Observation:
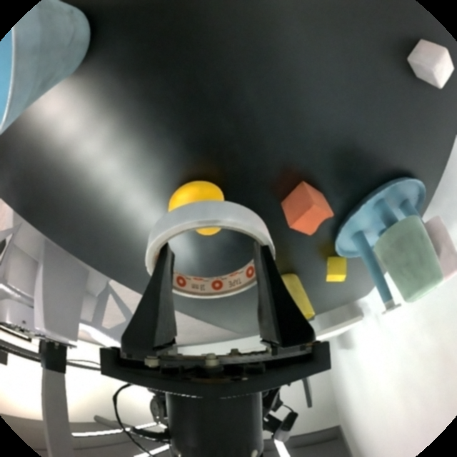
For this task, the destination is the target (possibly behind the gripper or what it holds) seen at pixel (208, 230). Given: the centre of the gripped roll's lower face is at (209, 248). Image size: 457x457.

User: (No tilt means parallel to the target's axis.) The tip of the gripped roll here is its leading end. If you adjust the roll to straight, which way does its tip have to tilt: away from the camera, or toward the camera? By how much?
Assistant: Toward the camera, 7 degrees
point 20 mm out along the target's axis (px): (210, 251)
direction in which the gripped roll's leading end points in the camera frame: [-0.13, -0.69, 0.71]
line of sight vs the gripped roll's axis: 50°
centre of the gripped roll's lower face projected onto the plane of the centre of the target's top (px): (208, 230)
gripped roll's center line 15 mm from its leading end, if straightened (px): (211, 266)
